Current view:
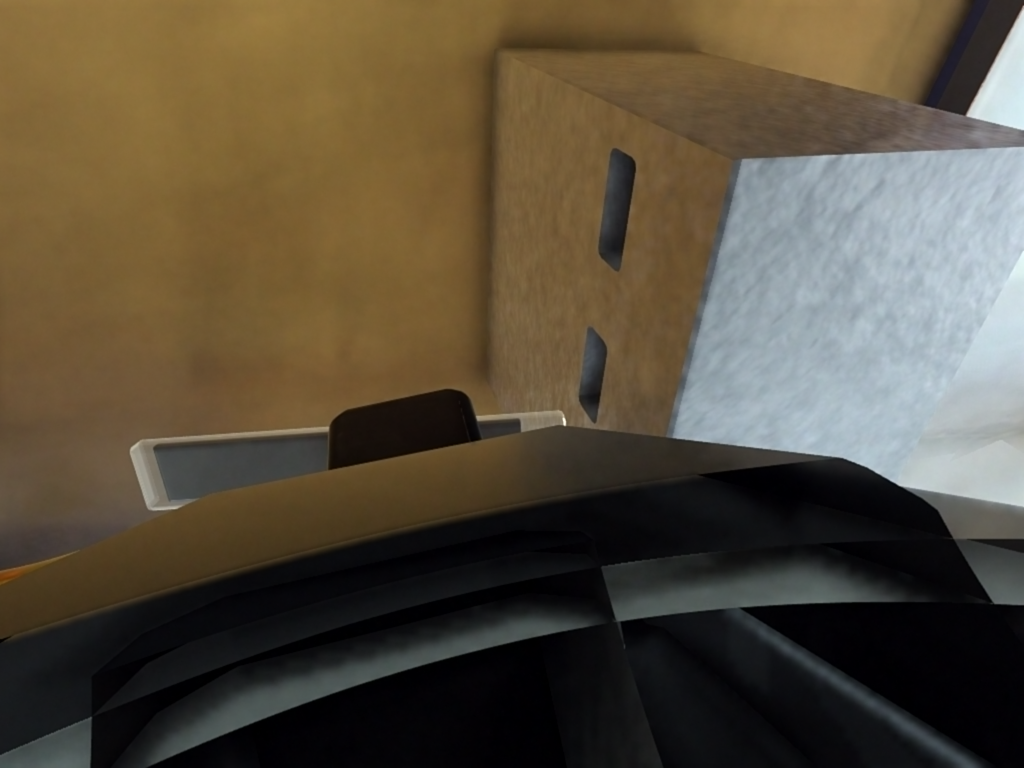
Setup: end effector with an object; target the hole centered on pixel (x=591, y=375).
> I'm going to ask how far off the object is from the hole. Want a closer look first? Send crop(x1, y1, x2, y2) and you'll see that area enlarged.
crop(380, 260, 710, 590)
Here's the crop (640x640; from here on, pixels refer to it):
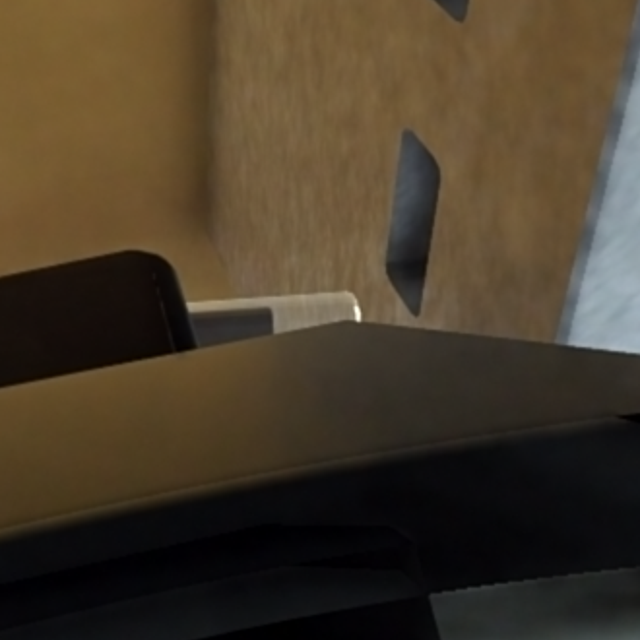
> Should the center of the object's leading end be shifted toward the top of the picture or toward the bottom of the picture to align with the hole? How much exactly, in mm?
Up, 10 mm
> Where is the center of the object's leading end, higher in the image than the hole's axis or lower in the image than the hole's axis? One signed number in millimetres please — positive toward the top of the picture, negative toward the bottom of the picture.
-10
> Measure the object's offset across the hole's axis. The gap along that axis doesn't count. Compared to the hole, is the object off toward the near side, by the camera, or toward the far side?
Toward the far side, 6 mm.
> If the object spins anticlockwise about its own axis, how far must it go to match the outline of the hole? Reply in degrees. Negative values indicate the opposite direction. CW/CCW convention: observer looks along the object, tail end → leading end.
-16
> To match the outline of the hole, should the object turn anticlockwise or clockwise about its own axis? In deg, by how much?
Clockwise, 16°
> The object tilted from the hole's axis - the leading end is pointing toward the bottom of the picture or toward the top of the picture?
Down
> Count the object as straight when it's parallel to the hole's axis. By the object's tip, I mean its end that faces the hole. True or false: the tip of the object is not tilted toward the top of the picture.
True
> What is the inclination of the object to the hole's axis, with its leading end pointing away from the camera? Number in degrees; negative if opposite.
-16
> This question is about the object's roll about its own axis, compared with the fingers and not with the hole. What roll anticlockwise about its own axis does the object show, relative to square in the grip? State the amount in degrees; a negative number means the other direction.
+14
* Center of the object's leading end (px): x=360, y=360
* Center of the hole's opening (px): x=411, y=224
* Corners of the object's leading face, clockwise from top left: x=355, y=287, x=359, y=306, x=365, y=433, x=360, y=410
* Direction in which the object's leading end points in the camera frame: [1.00, -0.07, -0.01]
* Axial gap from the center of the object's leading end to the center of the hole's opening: 4 mm
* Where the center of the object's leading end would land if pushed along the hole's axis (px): x=403, y=353
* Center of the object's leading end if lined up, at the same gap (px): x=365, y=230
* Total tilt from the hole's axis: 17°
